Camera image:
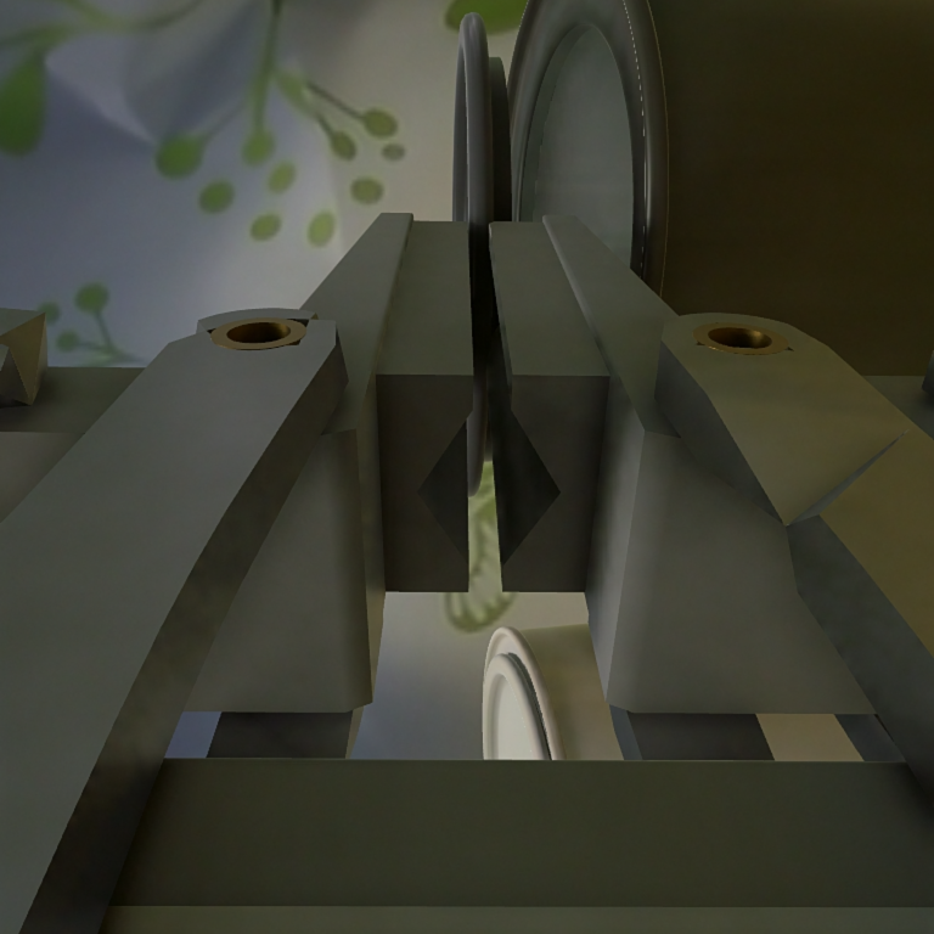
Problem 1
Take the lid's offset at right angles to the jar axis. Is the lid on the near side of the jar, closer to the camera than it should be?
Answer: Yes
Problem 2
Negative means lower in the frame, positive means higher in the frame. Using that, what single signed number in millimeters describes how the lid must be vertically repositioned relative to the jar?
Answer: +7 mm
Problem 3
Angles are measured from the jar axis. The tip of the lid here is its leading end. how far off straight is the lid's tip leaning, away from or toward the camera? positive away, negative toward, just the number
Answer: -7°
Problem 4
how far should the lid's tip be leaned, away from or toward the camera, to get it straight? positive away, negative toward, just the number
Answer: +7°
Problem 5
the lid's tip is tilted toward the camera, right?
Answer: yes
